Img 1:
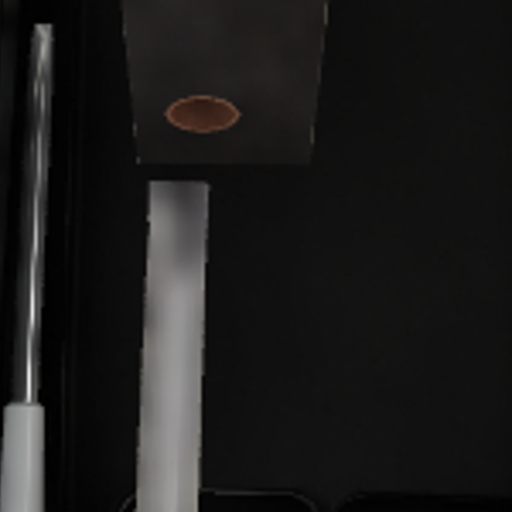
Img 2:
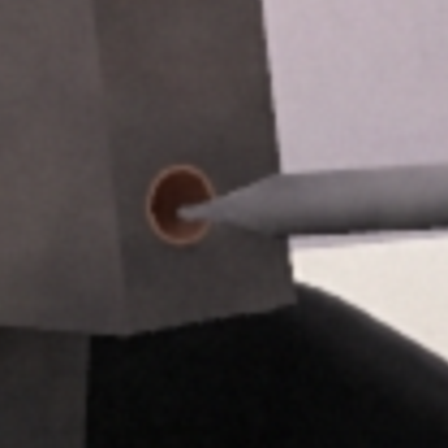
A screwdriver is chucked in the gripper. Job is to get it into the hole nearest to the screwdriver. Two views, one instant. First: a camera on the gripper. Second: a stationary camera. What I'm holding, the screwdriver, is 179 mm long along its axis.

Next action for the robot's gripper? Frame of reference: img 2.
Tilt the screwdriver's back end 3.2° down in the image, pivoting on its leading end. Move the screwdriver 2 mm farther from the camera. Then guide it straight in.
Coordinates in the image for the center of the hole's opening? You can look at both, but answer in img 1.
(202, 114)
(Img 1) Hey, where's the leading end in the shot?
(179, 184)
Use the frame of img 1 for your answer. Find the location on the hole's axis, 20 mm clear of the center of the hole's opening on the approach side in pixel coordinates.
(198, 317)
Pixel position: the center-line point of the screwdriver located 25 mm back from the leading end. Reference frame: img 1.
(169, 446)
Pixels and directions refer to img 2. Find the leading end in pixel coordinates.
(205, 210)
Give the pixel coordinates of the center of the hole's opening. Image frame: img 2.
(181, 204)
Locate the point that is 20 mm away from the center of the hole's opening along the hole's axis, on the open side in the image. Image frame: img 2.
(308, 210)
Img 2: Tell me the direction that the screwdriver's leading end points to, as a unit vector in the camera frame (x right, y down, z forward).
[-0.48, 0.09, 0.87]
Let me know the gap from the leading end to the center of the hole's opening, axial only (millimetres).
7 mm
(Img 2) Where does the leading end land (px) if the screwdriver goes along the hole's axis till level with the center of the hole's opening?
(161, 208)
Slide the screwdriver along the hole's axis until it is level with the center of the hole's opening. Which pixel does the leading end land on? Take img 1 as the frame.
(180, 114)
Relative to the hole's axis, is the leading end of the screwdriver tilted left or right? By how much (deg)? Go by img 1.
Right, 0.8°
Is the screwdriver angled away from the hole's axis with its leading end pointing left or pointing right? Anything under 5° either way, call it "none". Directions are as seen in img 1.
none
